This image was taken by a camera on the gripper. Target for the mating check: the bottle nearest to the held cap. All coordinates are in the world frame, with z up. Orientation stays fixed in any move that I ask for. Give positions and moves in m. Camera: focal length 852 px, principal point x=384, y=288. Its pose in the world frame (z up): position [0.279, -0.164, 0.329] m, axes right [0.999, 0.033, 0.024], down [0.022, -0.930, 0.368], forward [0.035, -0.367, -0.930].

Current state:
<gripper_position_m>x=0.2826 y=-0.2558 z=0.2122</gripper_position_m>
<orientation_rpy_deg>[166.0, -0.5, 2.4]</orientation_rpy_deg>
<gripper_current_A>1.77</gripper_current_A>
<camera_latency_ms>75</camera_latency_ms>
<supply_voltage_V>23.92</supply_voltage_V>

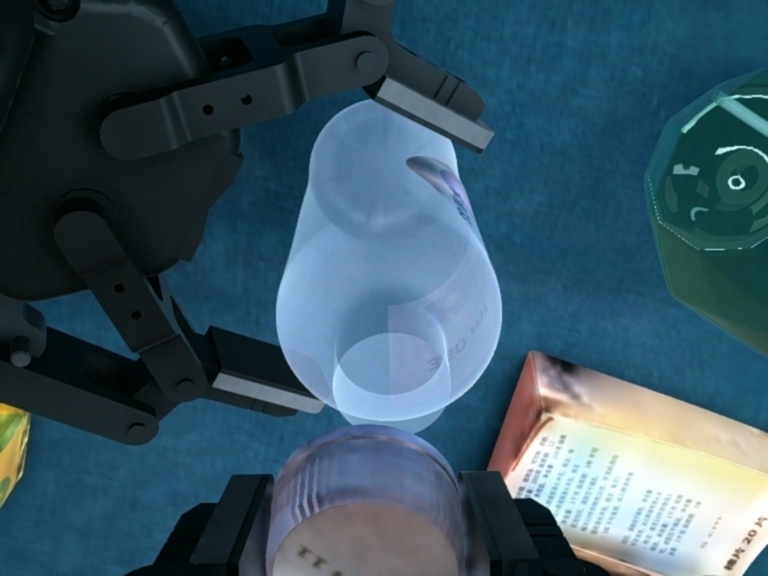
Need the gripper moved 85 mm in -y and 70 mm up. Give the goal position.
x=0.2826 y=-0.3408 z=0.2822
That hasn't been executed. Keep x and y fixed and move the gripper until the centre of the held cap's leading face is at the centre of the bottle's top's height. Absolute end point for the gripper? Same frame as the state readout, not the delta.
x=0.2826 y=-0.2558 z=0.1786
